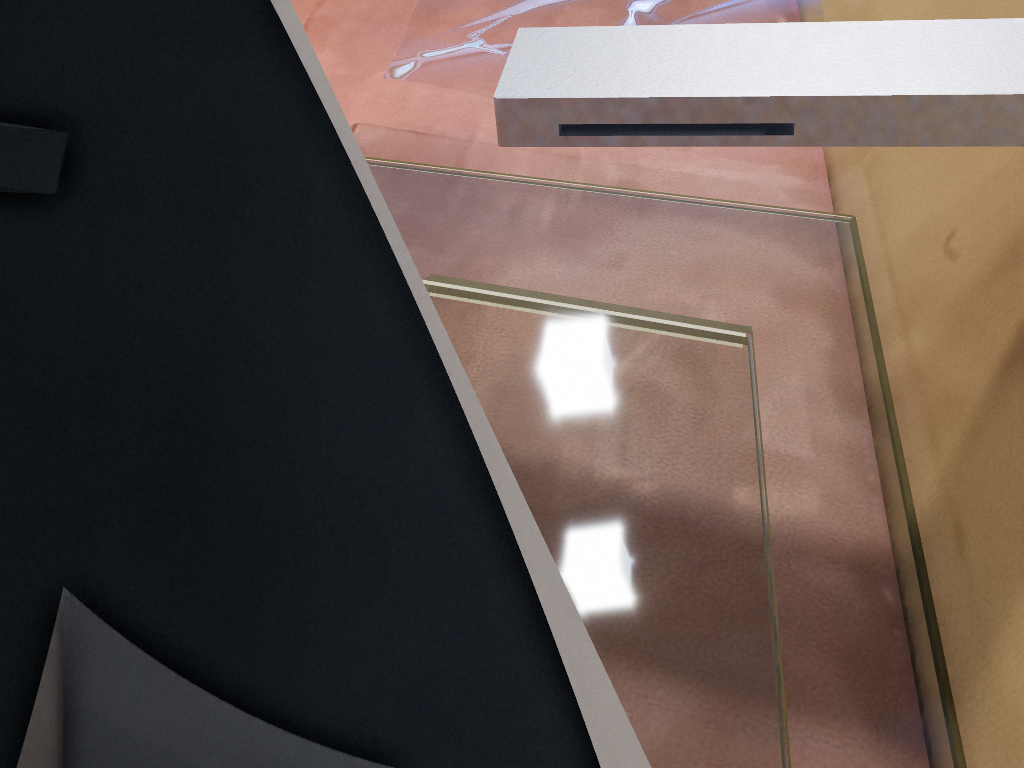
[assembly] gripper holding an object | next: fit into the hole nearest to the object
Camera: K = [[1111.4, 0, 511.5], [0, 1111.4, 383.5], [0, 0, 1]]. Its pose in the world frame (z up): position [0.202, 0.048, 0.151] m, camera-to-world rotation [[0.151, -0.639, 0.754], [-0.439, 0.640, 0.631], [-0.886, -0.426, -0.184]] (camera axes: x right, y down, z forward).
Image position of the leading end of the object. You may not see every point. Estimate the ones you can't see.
[587, 302]
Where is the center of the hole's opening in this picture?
[674, 129]
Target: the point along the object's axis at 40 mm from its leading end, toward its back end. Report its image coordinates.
[566, 489]
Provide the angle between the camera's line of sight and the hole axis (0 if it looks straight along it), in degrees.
27°
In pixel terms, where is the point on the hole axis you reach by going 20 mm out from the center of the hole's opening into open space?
[670, 174]
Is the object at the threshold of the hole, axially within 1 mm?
no
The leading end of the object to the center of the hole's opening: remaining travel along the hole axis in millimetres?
91.4 mm
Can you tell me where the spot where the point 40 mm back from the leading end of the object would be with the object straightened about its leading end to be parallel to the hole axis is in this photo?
[555, 487]
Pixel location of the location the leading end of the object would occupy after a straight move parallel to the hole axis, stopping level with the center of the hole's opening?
[629, 55]
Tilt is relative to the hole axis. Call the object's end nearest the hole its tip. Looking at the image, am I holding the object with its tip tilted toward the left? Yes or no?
Yes
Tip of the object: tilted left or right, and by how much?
Left by 2°
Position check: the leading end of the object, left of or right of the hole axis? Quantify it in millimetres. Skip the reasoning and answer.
left, 11.7 mm
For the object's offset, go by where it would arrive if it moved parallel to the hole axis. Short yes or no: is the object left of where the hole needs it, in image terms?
Yes
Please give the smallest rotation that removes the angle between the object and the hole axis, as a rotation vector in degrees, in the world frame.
[0, 2, -1]
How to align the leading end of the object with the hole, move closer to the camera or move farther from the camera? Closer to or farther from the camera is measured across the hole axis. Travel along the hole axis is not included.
farther
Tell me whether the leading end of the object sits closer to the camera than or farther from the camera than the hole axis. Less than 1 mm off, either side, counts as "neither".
closer
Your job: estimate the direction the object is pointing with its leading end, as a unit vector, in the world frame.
[1.00, 0.01, 0.03]
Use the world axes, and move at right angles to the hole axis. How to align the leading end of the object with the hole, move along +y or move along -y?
+y
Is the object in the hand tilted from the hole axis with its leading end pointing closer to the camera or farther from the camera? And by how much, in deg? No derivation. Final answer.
0°
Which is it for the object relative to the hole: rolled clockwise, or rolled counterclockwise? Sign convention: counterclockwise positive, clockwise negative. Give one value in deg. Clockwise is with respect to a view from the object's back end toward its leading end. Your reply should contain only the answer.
-10
